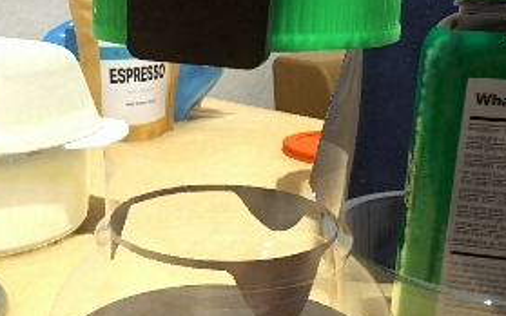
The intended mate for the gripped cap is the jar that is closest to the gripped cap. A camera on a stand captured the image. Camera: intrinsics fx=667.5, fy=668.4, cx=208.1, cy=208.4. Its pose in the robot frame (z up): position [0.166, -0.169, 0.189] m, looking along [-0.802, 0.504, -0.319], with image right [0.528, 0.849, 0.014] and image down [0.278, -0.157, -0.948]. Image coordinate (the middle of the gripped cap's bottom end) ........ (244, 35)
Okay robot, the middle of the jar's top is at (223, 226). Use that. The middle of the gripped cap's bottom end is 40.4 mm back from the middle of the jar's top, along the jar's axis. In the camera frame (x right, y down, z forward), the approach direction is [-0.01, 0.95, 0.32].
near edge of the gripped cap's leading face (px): (245, 52)
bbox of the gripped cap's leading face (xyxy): [92, 23, 398, 52]
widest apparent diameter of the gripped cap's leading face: 307 px
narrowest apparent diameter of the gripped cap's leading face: 29 px
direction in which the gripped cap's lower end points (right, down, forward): [-0.01, 0.94, 0.34]
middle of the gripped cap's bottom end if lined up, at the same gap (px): (227, 34)
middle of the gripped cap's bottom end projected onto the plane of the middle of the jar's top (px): (238, 226)
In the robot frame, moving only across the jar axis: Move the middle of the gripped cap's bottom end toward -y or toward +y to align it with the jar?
-y
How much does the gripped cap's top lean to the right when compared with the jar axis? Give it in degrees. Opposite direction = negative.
0
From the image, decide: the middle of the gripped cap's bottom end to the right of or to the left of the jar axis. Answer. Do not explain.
right
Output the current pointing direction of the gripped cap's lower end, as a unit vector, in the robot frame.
[-0.01, 0.02, -1.00]
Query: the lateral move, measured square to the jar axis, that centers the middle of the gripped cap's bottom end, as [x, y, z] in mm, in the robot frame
[-1.6, -2.8, 0.0]
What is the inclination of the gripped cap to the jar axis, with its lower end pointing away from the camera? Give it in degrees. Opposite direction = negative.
1
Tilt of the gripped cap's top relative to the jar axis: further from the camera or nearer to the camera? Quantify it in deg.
nearer, 1°
